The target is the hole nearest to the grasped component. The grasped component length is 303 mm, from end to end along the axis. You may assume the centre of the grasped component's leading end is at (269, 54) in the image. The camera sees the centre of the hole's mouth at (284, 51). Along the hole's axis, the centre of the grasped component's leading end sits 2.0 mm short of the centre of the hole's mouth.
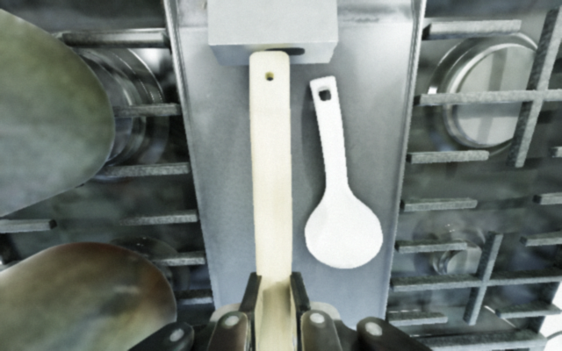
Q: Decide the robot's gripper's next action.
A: Tilt the grasped component's rear end 5 degrees to the far side, pivoting on its leading end. Shift the grasped component 10.2 mm right and 1.1 mm to the far side. Then push it straight in.
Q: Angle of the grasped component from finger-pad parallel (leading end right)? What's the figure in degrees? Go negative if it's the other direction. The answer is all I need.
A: -1
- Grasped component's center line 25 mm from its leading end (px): (270, 89)
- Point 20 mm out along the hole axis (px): (285, 81)
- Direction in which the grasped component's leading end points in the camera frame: [-0.04, -0.99, 0.12]
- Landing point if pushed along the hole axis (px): (269, 51)
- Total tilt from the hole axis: 5 degrees
